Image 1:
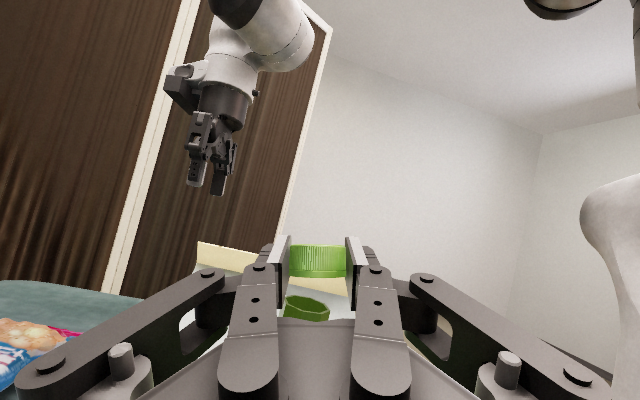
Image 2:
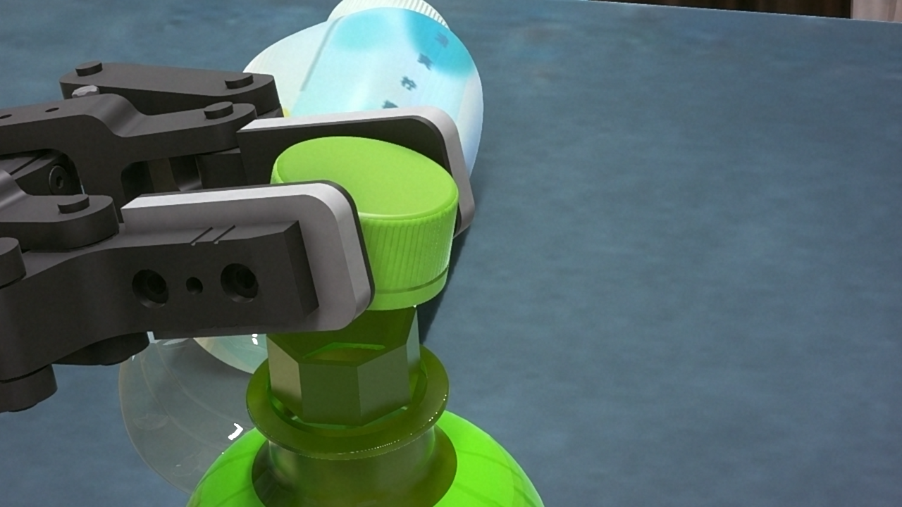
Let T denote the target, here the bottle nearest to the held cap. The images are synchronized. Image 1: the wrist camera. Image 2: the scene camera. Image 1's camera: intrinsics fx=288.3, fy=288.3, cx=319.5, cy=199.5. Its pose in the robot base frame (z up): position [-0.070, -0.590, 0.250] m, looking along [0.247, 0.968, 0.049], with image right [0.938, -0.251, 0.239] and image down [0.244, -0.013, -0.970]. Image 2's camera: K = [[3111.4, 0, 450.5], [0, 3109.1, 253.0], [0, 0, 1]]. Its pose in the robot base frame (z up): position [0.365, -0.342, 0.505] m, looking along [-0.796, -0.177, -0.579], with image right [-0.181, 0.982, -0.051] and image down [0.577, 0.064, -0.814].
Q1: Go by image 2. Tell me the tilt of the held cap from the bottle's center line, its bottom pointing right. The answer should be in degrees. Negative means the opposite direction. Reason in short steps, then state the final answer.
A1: Bottom at [352, 264]
10 mm back along its center line: [361, 208]
If it were straight, that would be at [347, 212]
The difference has a component of 14.2 px right
At about 6.37 px/mm, that's 14.2 / 6.37 = 2.2 mm
Its back end leans asin(2.2 / 10) = 13° that way, so its bottom points left
Final answer: -13
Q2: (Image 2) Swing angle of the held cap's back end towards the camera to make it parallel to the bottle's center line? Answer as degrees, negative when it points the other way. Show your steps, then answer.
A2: Bottom at [352, 264]
10 mm back along its center line: [361, 208]
If it were straight, that would be at [347, 212]
The difference has a component of 4.5 px farther from the camera
At about 3.6 px/mm, that's 4.5 / 3.6 = 1.2 mm
Its back end leans asin(1.2 / 10) = 7° that way, so its bottom points closer to the camera
Final answer: 7
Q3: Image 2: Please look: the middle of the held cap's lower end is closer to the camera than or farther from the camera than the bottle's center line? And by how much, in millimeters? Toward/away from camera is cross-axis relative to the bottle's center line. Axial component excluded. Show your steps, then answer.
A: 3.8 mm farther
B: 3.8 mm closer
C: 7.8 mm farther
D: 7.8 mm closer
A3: Image 2: bottom at [352, 264], bottle at [341, 322]
Image 1: bottom at [317, 275], bottle at [306, 303]
Let g be the gap along the axis, d the offset away from image 2's camera, and s the offset to the right in image 2
s ≈ 2.6 mm
In image 2 it looks 9.0 mm out along the axis: 0.8 g + 0.59 d = 9.0
In image 1 it looks 14.7 mm out along the axis: 0.96 g - 0.15 d + 0.25 s = 14.7
Solving: g = 14.0 mm, d = -3.8 mm
Final answer: B
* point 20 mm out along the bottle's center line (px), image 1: [316, 265]
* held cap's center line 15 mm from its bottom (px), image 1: [317, 246]
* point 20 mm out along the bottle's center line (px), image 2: [332, 221]
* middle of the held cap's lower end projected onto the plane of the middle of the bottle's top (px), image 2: [358, 334]
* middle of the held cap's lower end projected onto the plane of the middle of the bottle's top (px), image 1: [310, 302]
